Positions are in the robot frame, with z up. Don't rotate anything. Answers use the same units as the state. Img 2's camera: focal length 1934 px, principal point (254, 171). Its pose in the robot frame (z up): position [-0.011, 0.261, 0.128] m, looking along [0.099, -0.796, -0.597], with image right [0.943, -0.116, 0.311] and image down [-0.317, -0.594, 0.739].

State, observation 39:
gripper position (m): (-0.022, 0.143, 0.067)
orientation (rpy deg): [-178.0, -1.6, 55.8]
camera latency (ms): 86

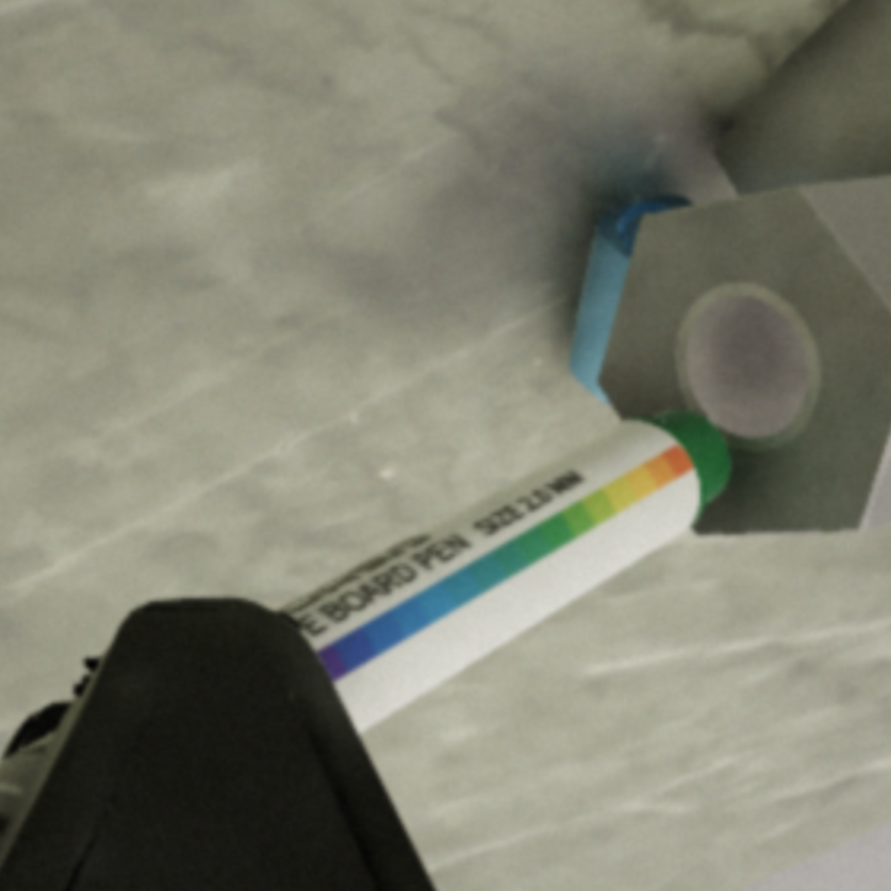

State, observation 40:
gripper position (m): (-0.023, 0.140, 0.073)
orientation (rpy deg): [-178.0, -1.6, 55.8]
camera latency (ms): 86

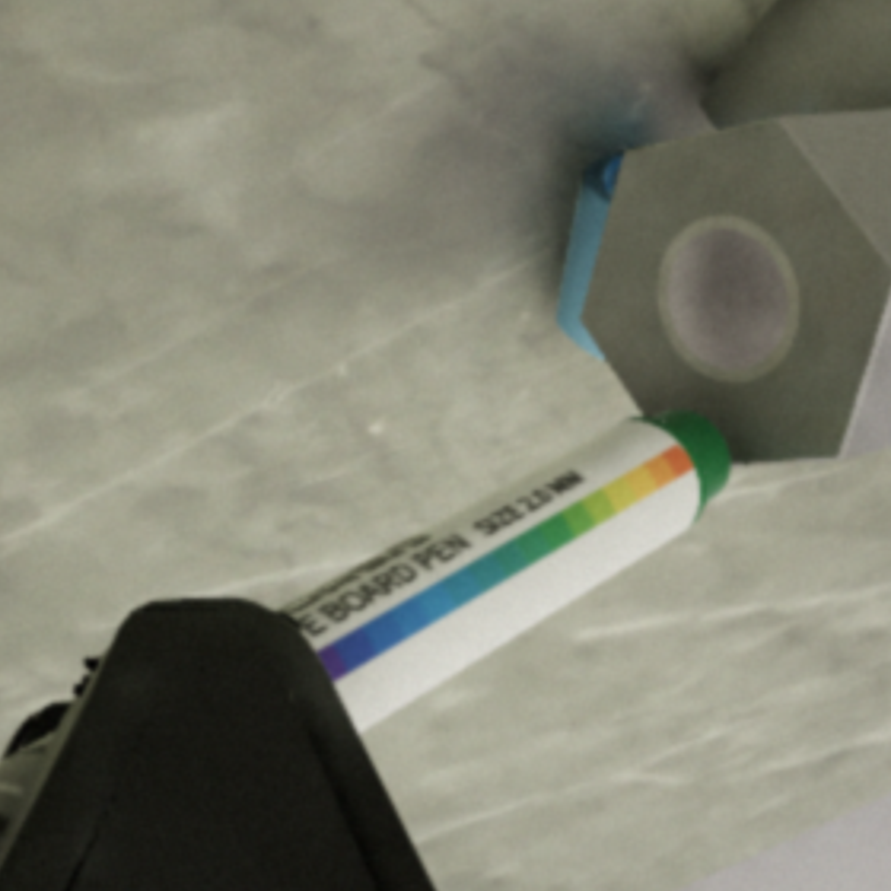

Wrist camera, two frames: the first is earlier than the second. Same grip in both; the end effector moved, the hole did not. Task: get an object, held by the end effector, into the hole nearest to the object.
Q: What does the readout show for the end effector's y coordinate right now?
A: 0.140
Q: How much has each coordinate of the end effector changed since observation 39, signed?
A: (-0.001, -0.003, 0.006)
